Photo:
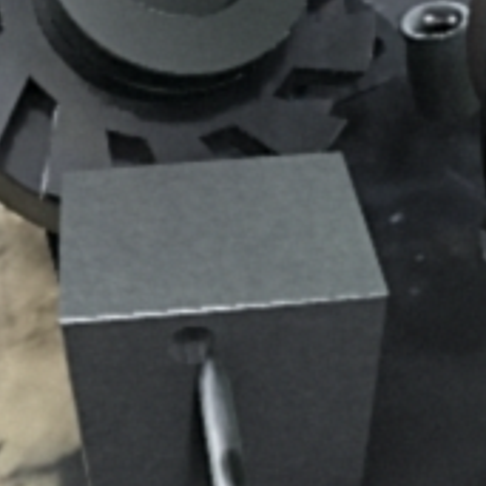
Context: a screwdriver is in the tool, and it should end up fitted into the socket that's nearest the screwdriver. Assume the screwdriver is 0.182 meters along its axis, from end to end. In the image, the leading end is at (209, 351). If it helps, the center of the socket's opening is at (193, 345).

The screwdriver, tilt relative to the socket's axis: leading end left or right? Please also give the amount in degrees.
Left, 1 degree

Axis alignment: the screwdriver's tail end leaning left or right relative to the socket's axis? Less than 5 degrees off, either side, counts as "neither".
neither

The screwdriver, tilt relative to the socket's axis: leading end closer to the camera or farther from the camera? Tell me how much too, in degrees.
Closer, 4 degrees

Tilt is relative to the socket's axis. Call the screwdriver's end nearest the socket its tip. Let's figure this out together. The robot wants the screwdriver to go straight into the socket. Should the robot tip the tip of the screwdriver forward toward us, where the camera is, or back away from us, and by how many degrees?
Back away from us, 4 degrees.

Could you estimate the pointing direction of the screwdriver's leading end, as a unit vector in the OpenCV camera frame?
[-0.13, -0.70, 0.70]

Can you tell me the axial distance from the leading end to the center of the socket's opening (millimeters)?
2.1 mm

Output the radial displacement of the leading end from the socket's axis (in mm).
3.1 mm

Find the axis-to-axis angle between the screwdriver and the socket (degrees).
4 degrees
